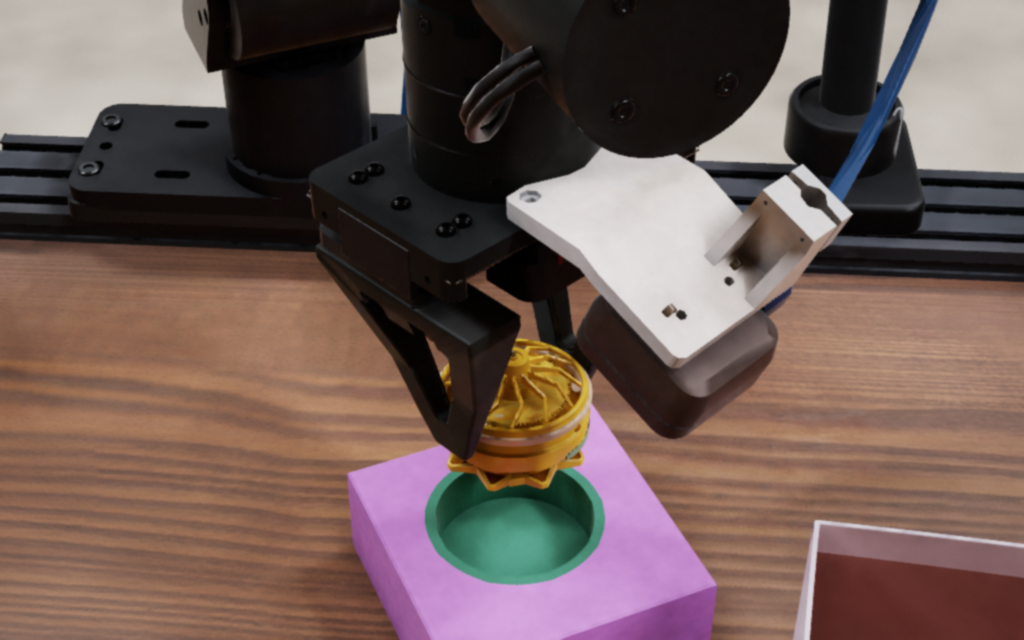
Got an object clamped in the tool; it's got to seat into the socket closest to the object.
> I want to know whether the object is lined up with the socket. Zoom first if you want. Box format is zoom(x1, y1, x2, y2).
zoom(360, 260, 740, 640)
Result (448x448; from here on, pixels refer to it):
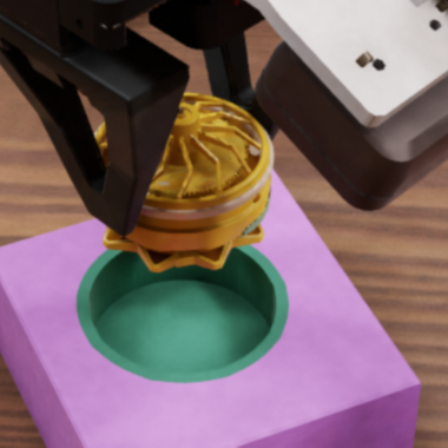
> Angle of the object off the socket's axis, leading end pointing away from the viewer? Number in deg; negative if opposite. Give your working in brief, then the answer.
If it were straight, the object would be seen about 46° from end-on
It's seen about 49° from end-on
Its top leans 49 - 46 = 3° away from the viewer, so its leading end points toward the viewer
=> -3
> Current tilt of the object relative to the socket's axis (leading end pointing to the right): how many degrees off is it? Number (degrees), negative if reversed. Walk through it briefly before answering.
Leading end at (181, 214)
30 mm back along its center line: (180, 131)
If it were straight, that would be at (181, 135)
The difference has a component of 1.0 px to the left
At about 3.68 px/mm, that's 1.0 / 3.68 = 0.3 mm
Its top leans asin(0.3 / 30) = 1° that way, so its leading end points to the right
=> 1
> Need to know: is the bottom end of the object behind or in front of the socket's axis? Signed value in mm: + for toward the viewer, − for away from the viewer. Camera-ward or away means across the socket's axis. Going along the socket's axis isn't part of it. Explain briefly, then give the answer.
Leading end at (181, 214), socket at (182, 302)
Gap along the axis ≈ 36.1 mm
Pushed straight in, it lands at (180, 303)
Its miss has a component of 1.0 px toward the viewer
Scale that way ≈ 2.51 px/mm
Offset = 1.0 / 2.51 = 0.4 mm
=> 0.4
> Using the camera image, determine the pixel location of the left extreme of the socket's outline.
(88, 301)
